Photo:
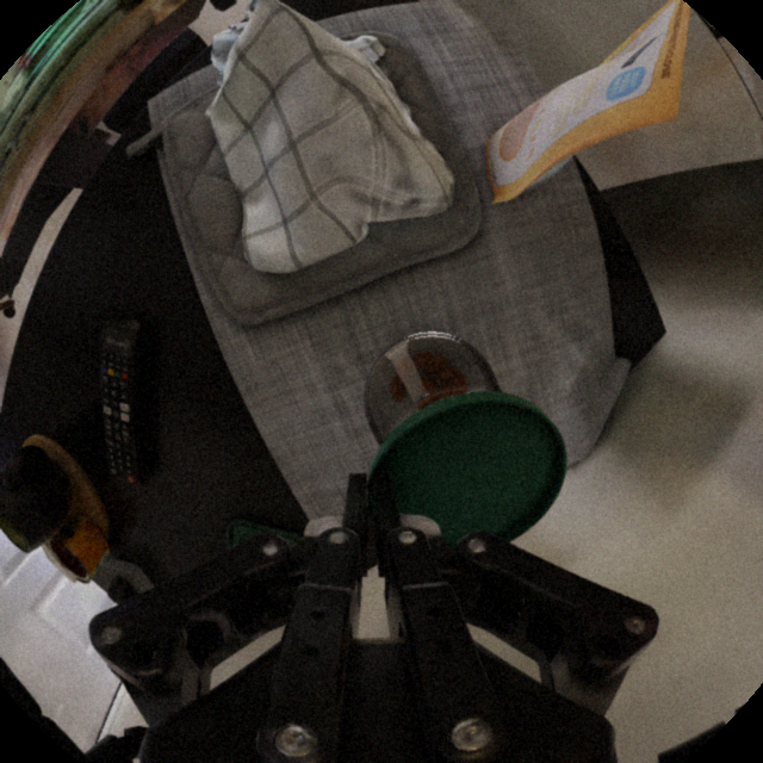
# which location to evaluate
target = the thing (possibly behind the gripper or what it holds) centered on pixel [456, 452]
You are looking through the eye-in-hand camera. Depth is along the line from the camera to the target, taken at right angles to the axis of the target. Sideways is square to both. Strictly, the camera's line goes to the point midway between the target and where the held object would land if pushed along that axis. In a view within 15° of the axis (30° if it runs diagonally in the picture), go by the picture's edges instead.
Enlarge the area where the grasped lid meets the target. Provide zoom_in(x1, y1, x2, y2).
zoom_in(330, 290, 600, 560)
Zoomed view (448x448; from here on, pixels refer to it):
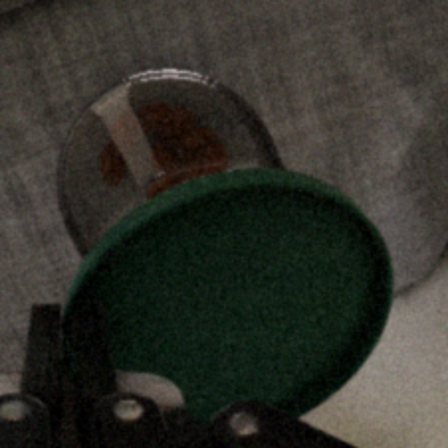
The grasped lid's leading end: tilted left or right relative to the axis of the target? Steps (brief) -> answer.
Leading end at [231, 318]
10 mm back along its center line: [241, 344]
If it were straight, that would be at [242, 341]
The difference has a component of 1.7 px left
At about 4.08 px/mm, that's 1.7 / 4.08 = 0.4 mm
Its rear end leans asin(0.4 / 10) = 2° that way, so its leading end points right
Final answer: right
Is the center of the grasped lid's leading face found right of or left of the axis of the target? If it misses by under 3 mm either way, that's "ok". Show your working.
Leading end at [231, 318], target at [209, 269]
Gap along the axis ≈ 26.1 mm
Pushed straight on, it lands at [209, 269]
Its miss has a component of 0.1 px left
Scale that way ≈ 3.34 px/mm
Offset = 0.1 / 3.34 = 0.0 mm
Final answer: ok
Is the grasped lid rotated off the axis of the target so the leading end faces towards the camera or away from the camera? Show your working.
If it were straight, the grasped lid would be seen about 39° from end-on
It's seen about 44° from end-on
Its rear end leans 44 - 39 = 5° away from the camera, so its leading end points towards the camera
Final answer: towards
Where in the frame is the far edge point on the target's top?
[244, 347]
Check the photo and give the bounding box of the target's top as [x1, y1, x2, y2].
[92, 159, 316, 358]
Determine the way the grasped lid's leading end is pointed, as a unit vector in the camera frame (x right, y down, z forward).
[-0.03, -0.39, 0.92]
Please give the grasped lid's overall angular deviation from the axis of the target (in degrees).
5 degrees
